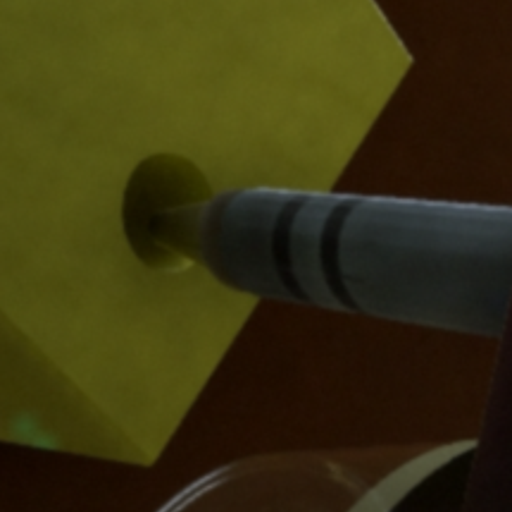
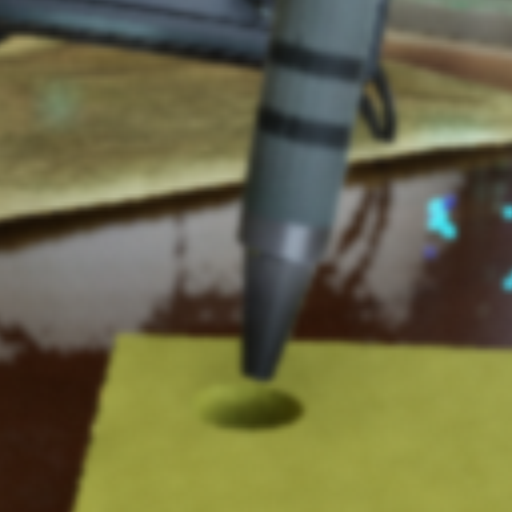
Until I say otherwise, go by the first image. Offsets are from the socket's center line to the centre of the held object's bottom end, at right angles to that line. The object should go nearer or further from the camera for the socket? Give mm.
Further, 2.1 mm.

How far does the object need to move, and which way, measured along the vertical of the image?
1.3 mm toward the top

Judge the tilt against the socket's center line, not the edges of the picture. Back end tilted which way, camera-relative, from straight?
Toward the camera.

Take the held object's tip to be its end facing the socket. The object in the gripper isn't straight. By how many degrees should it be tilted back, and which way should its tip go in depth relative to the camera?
11°, tip toward the camera

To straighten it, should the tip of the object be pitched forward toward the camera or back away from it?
The tip should be pitched forward toward the camera.
